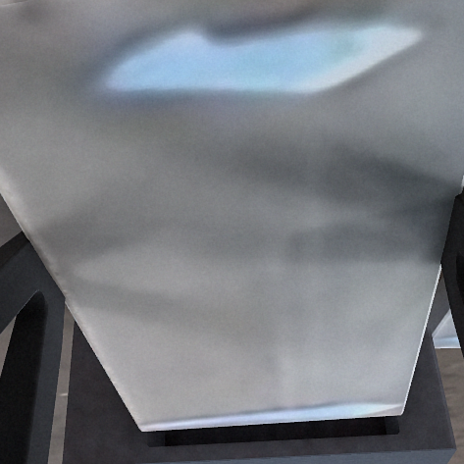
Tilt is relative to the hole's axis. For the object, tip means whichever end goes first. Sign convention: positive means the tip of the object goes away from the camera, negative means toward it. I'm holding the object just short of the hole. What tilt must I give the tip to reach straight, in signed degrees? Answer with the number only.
4
